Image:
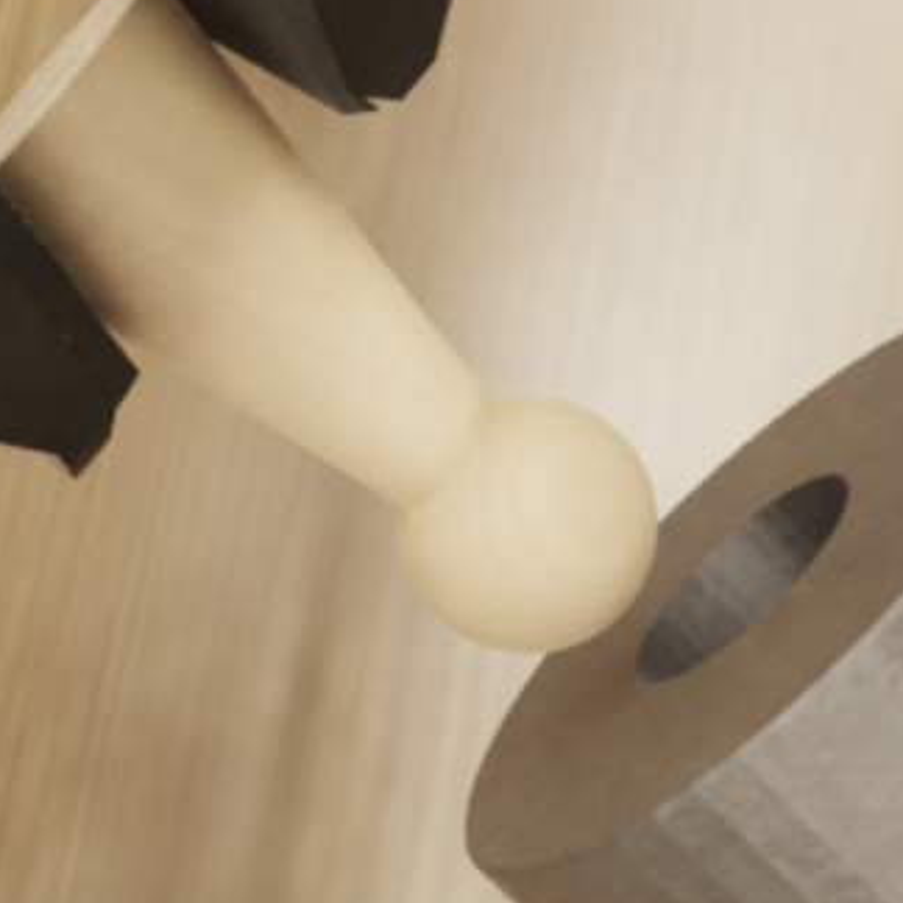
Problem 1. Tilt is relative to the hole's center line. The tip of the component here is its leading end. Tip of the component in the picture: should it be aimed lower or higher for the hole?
lower
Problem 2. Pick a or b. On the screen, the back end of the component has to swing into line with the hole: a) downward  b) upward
b
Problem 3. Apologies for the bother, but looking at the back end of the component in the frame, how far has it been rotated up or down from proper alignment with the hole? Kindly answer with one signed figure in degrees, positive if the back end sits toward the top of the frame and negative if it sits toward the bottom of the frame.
-3°
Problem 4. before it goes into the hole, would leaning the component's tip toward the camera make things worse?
no
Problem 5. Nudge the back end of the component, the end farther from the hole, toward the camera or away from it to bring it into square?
Away from it
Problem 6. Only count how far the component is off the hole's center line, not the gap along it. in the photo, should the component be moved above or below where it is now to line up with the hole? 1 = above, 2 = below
1
